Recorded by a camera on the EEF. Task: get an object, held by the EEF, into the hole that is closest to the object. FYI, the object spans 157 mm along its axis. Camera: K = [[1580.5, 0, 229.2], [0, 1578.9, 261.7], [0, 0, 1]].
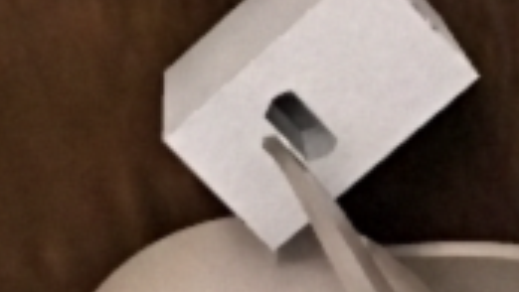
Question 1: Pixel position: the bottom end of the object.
[286, 158]
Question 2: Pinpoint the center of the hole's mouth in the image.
[300, 127]
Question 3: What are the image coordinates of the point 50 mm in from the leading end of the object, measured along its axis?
[355, 276]
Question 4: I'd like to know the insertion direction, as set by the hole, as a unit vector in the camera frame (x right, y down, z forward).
[-0.03, -0.38, 0.92]
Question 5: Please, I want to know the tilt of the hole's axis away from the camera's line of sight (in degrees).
18.2°
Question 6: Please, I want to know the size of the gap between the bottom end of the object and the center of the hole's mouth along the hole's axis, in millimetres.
16.7 mm
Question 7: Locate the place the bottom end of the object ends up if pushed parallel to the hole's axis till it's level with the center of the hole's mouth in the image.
[279, 124]
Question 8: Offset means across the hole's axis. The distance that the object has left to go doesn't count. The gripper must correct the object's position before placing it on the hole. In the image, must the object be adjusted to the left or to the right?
To the right
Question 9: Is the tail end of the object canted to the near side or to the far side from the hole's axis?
near side
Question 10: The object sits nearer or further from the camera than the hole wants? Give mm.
Nearer, 1.3 mm.
